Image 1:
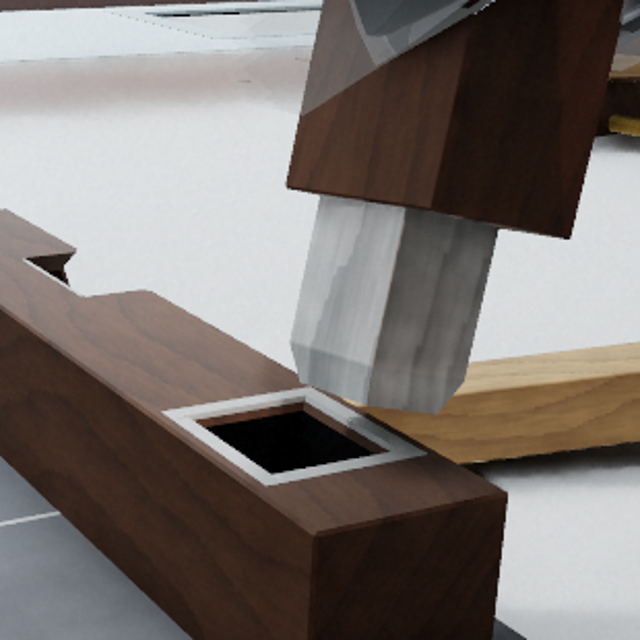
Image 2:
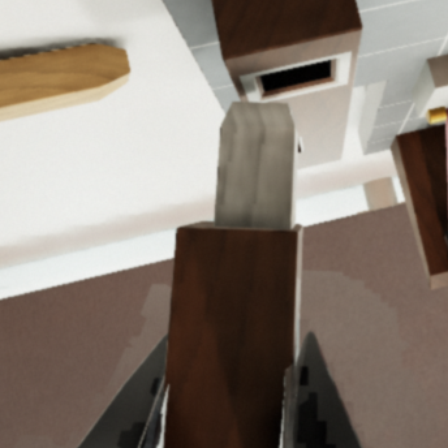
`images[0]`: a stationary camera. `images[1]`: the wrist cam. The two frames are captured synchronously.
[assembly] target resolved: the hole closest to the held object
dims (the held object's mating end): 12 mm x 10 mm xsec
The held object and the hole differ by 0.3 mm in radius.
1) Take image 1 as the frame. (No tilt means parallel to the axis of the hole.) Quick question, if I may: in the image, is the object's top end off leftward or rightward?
It is off 8° rightward.
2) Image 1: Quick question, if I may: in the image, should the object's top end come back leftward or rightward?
It should come back 8° leftward.
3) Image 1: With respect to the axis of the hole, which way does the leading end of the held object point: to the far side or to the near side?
near side
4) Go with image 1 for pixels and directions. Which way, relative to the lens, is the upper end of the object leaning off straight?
Away from the lens
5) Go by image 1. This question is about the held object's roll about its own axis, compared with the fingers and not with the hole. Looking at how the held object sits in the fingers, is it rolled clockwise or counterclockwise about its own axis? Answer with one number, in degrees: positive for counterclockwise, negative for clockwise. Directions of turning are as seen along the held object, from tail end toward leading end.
0
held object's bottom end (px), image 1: [367, 397]
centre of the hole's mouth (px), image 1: [290, 432]
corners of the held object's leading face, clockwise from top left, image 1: [291, 380], [369, 390], [446, 416], [364, 406]
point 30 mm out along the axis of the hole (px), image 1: [309, 76]
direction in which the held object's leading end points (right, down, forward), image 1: [-0.19, 0.97, 0.15]
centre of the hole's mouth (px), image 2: [297, 80]
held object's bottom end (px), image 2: [262, 106]
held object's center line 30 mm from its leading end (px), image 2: [250, 339]
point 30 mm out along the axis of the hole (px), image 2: [346, 297]
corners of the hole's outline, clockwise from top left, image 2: [256, 77], [336, 59], [334, 83], [262, 99]
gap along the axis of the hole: 3.3 mm
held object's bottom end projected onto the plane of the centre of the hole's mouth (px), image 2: [258, 83]
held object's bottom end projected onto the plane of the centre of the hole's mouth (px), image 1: [364, 433]
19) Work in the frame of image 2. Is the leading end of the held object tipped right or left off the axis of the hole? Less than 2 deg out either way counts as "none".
right
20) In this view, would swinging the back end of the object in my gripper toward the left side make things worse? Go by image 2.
Yes
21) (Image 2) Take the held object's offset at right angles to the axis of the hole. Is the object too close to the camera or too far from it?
Too close
